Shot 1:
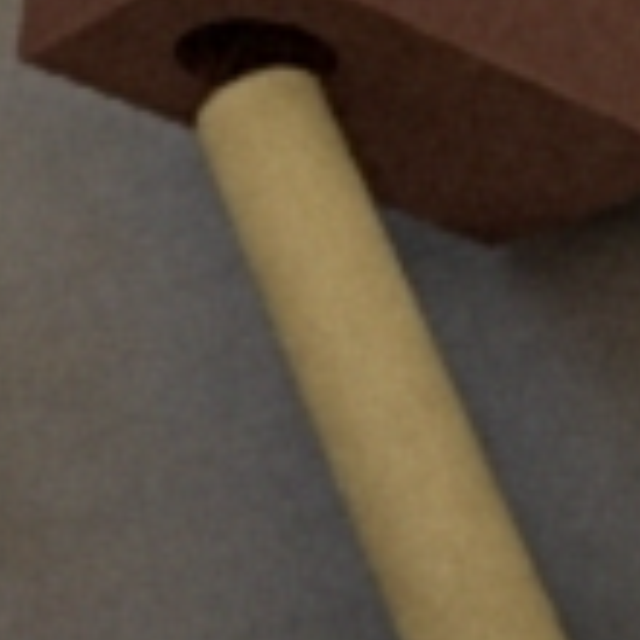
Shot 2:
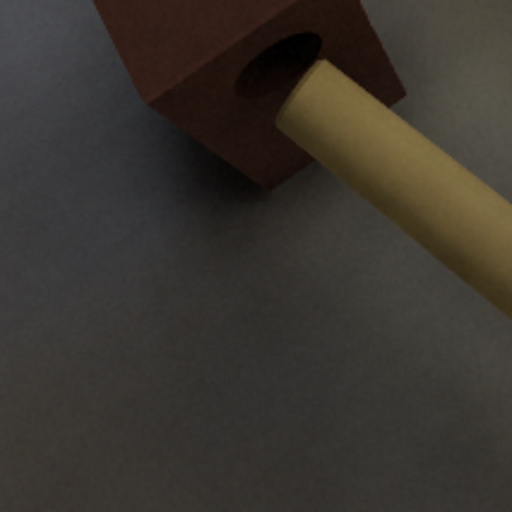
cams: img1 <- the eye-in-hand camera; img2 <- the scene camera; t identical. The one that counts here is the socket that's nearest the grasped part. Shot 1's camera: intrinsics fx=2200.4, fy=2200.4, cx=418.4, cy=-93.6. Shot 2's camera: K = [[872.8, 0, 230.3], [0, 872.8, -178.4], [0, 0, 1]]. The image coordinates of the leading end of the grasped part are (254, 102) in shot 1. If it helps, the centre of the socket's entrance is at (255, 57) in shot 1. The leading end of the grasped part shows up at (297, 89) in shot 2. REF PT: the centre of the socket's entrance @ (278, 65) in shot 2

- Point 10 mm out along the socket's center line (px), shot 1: (244, 189)
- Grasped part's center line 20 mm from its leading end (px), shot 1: (361, 353)
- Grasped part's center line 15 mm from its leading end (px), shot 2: (410, 180)
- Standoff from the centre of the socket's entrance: 3.6 mm
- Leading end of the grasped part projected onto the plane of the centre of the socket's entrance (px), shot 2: (281, 64)
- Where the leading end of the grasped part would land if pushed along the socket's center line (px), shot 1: (258, 56)

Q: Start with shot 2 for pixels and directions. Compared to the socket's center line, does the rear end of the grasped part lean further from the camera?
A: Yes

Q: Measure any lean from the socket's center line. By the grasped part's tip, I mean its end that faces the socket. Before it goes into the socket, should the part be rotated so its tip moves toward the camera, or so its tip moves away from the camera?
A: It should be rotated so its tip moves away from the camera.

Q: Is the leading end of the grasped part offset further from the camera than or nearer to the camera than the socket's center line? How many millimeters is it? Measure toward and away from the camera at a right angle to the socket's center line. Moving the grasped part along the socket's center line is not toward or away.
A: 0.0 mm

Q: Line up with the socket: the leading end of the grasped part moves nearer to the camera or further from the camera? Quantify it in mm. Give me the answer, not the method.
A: 0.0 mm

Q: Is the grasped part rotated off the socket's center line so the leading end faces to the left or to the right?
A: Left
